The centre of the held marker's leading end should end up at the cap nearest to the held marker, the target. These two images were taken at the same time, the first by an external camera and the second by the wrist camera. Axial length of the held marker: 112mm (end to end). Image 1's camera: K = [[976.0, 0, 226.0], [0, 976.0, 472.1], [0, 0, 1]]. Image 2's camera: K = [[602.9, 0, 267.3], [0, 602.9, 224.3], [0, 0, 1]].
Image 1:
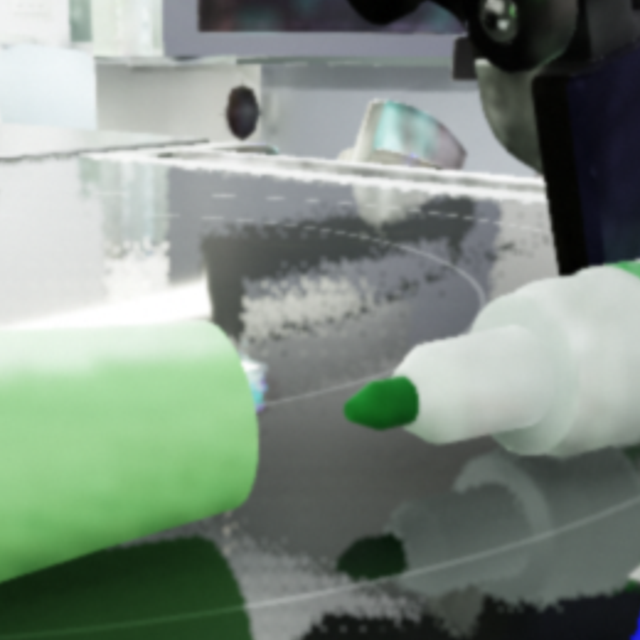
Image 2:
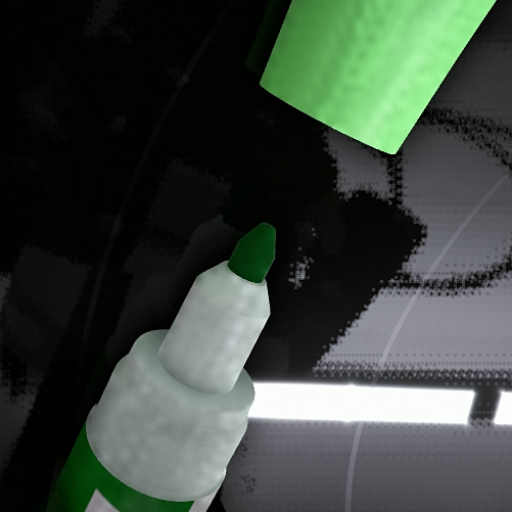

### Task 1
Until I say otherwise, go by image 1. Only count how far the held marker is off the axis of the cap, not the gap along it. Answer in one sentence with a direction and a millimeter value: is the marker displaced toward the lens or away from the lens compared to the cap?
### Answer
It is displaced 1 mm away from the lens.
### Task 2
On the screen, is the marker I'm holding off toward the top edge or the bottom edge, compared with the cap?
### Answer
bottom
